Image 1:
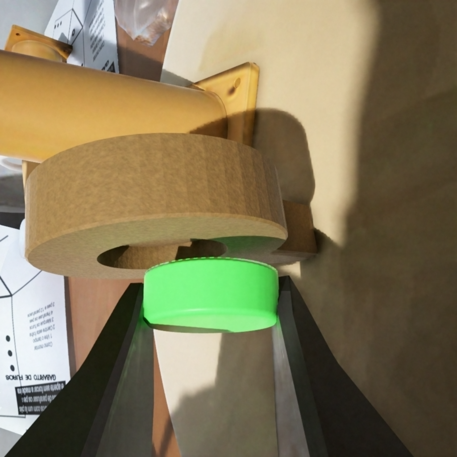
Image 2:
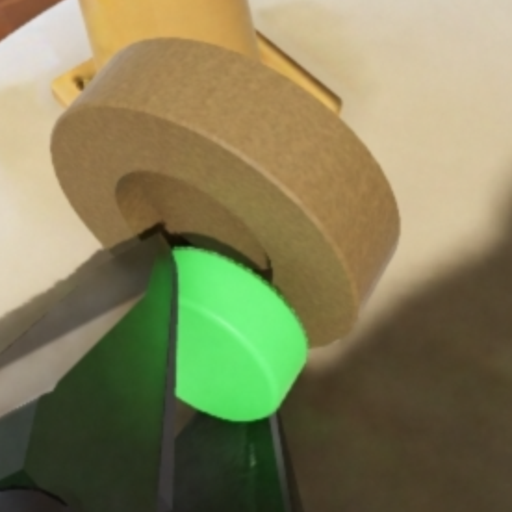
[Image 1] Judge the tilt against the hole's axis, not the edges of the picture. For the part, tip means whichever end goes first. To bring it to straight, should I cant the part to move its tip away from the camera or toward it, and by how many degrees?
Tip toward the camera, 5°
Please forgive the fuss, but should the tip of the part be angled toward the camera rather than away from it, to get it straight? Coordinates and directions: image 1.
Yes
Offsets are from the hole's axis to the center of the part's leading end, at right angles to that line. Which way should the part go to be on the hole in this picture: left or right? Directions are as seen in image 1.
left
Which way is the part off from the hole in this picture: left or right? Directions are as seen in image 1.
right
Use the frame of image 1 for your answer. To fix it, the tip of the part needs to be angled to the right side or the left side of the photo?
It needs to be angled to the left side.
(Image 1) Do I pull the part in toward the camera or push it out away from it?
Push it out away from the camera, 7 mm.
